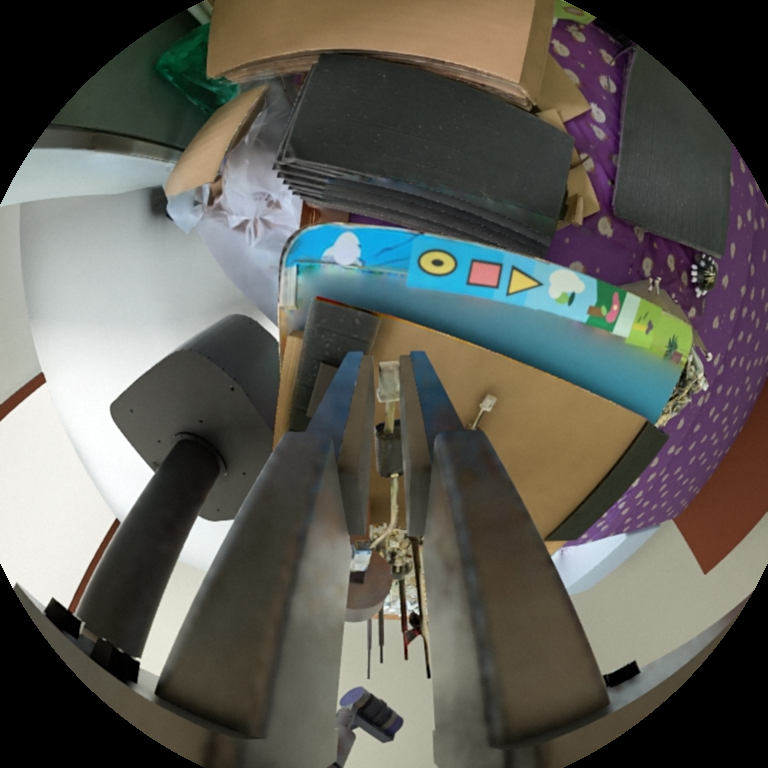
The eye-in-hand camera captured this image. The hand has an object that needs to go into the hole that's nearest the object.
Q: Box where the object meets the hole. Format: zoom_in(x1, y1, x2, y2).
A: zoom_in(300, 520, 400, 620)
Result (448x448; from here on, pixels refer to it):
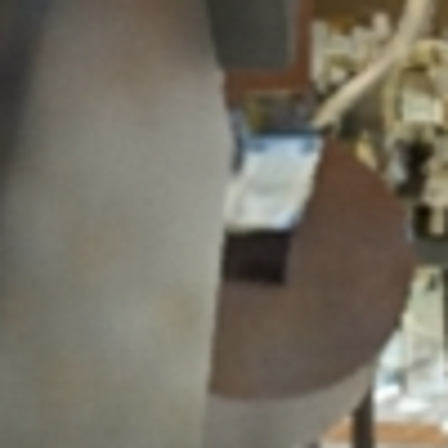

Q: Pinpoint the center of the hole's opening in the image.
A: [248, 251]

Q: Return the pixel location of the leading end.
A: [254, 203]

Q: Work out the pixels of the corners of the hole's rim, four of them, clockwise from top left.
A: [208, 215], [295, 226], [290, 287], [200, 277]

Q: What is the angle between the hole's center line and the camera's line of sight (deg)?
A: 23 deg

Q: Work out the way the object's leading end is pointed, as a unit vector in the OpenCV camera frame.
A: [-0.16, 0.86, 0.49]

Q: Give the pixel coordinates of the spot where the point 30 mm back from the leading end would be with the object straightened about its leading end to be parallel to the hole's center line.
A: [271, 109]

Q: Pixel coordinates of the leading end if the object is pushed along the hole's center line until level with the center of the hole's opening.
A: [242, 269]

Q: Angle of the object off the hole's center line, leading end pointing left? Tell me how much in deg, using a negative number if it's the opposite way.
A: 1

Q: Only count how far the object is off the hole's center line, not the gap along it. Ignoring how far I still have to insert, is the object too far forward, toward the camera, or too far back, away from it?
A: It's too far forward.

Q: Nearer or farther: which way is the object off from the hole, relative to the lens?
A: Nearer

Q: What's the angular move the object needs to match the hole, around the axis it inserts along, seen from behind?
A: 16 degrees clockwise

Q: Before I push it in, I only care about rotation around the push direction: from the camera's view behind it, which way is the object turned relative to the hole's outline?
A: Counterclockwise

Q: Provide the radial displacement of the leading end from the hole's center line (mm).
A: 3.4 mm
